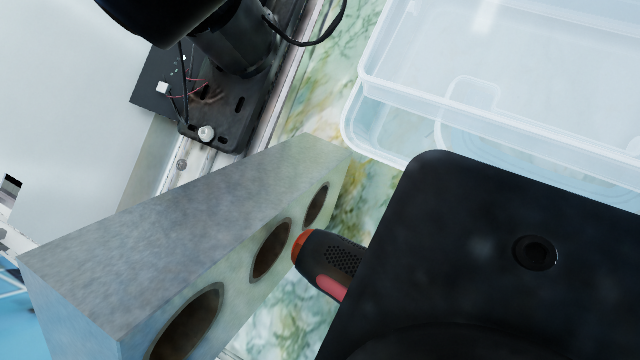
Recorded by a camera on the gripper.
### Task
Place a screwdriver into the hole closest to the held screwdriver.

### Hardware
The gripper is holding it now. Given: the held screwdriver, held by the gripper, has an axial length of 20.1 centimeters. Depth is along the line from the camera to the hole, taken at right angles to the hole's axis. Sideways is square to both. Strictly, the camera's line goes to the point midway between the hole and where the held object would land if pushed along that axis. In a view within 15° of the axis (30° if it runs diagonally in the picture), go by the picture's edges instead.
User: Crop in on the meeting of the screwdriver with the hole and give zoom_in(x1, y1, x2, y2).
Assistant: zoom_in(230, 160, 390, 320)
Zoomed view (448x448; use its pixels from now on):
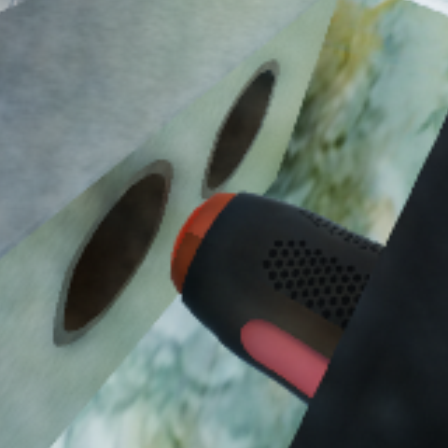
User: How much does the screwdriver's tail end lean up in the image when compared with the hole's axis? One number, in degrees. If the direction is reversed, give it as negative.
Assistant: -1
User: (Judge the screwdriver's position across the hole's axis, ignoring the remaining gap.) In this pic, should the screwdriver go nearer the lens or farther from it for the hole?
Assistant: Nearer
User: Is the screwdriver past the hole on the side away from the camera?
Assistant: Yes
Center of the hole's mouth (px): (117, 250)
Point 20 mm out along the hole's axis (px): (217, 308)
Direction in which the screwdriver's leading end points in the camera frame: [-0.86, -0.42, 0.28]
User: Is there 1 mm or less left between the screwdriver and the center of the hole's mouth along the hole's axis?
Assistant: No
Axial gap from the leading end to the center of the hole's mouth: 0.0054 m
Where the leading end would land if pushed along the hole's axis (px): (161, 217)
